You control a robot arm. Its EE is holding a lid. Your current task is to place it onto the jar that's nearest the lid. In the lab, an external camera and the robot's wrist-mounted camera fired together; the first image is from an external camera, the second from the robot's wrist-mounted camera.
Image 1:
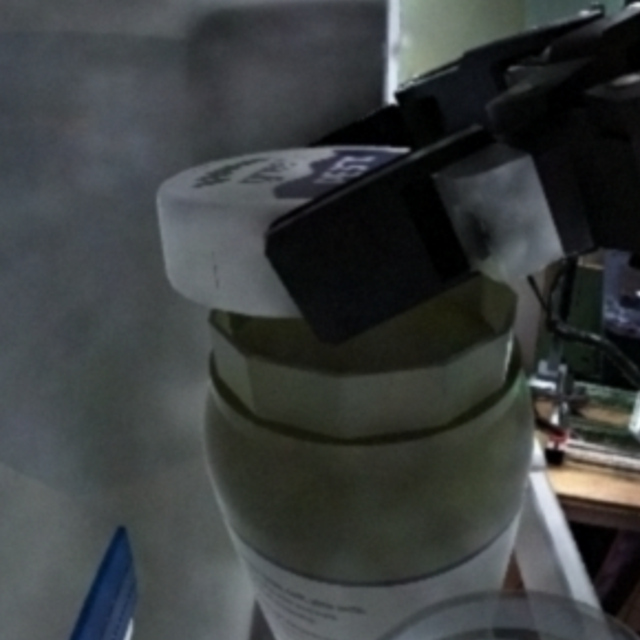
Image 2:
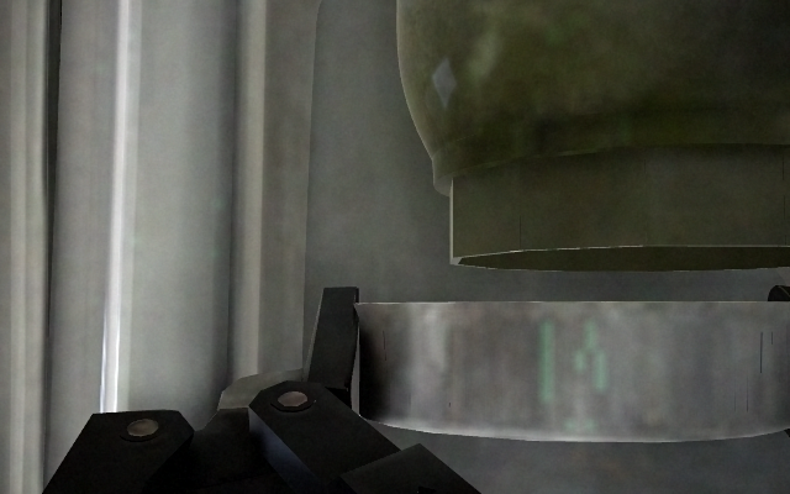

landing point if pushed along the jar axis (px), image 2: (566, 265)
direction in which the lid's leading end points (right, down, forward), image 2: [0.00, -1.00, 0.07]
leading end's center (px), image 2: (567, 302)
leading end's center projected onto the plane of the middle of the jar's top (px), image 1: (327, 270)
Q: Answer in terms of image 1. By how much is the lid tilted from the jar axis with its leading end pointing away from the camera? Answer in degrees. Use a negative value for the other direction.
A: 0
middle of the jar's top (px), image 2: (650, 263)
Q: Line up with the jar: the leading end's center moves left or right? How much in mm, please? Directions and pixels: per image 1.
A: right, 8 mm
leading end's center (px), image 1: (325, 245)
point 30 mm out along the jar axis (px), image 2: (653, 445)
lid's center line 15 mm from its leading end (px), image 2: (568, 388)
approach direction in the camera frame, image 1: [-0.03, 0.91, 0.42]
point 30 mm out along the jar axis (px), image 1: (359, 152)
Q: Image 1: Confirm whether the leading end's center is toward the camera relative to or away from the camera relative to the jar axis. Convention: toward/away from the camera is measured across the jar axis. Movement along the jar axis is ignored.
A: away
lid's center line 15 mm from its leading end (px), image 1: (322, 183)
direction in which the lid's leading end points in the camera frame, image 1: [-0.03, 0.90, 0.42]
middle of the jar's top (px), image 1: (362, 289)
